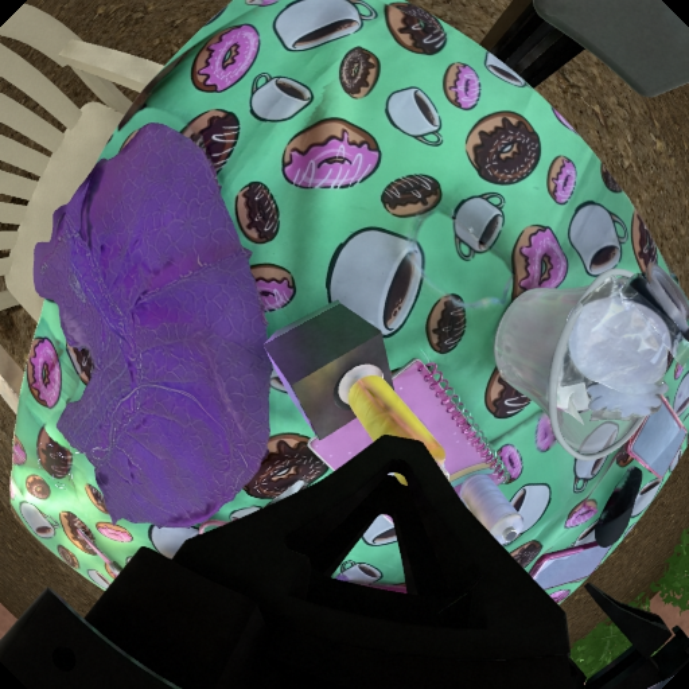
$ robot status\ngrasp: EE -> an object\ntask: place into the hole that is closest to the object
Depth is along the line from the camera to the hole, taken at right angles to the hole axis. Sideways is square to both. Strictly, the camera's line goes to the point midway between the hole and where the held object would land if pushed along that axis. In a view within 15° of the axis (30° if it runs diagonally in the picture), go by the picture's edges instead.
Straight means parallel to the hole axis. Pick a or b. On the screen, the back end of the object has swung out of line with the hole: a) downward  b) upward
a
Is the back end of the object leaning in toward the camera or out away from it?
toward
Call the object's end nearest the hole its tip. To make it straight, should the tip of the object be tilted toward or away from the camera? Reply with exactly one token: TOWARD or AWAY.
TOWARD
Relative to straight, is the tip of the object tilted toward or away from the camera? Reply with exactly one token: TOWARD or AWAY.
AWAY
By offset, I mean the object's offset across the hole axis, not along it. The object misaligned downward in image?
No
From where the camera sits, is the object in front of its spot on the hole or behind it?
in front
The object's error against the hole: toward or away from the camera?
Toward
